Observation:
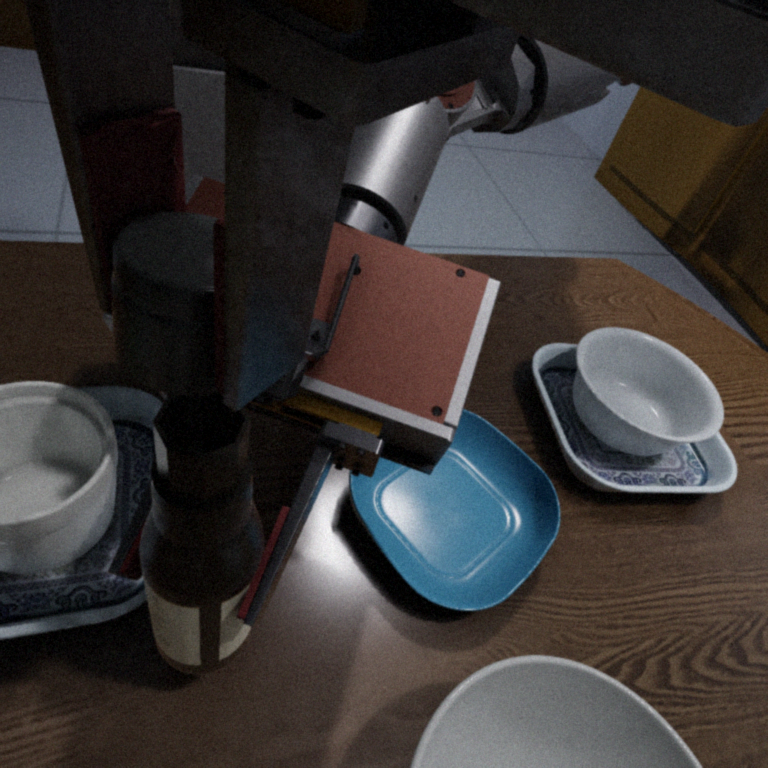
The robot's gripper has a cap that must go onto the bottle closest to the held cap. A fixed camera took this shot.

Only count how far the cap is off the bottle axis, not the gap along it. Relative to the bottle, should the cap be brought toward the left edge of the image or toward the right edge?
It should be brought toward the right edge.

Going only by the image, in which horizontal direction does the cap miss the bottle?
Leftward

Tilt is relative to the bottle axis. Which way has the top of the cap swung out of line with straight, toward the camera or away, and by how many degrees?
Away from the camera, 4.0°

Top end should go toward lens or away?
toward

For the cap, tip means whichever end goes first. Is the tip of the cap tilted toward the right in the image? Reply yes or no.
no

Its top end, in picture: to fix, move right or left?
left

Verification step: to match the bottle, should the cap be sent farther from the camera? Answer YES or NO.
YES

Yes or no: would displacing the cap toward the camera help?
No

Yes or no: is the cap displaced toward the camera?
Yes
